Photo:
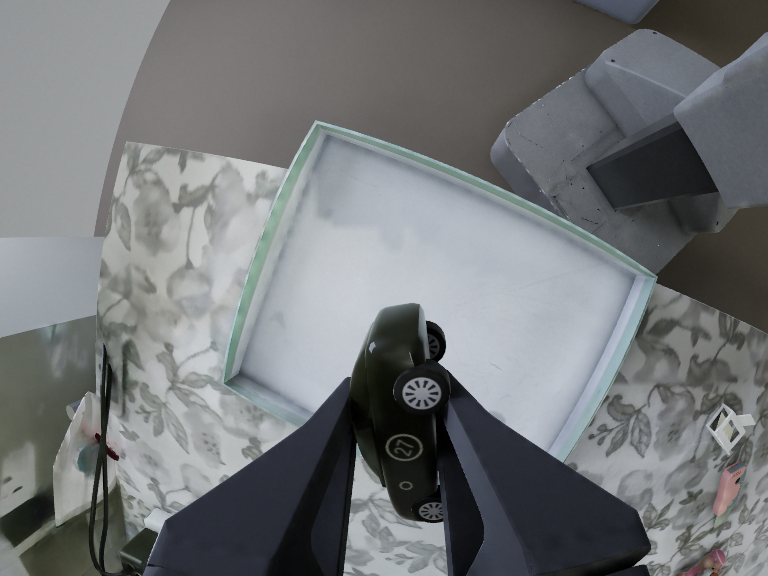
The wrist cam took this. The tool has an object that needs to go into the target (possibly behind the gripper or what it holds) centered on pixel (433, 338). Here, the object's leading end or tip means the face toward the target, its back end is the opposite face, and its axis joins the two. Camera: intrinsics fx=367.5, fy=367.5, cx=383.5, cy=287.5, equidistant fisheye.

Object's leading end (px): [420, 397]
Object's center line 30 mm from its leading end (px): [418, 458]
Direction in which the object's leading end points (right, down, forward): [0.11, -0.29, 0.95]
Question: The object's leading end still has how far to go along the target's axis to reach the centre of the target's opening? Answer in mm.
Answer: Hard to tell when looking along the axis: roughly 140 to 167 mm. A look from the side would settle it.
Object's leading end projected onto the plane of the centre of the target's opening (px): [425, 318]
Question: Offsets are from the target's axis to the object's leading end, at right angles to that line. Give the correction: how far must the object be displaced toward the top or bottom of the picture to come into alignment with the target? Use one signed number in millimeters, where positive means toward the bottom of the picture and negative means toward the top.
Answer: +14.9 mm
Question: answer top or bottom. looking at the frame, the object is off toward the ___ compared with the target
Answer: top
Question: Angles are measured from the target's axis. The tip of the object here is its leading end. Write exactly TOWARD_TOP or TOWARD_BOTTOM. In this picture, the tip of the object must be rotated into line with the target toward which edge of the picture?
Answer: TOWARD_BOTTOM
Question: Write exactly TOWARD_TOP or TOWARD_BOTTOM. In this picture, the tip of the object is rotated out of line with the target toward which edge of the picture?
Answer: TOWARD_TOP
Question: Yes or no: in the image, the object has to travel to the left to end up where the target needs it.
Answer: No
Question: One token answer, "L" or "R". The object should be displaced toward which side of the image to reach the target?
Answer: R
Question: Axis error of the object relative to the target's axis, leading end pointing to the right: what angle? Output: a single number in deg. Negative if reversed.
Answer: 0
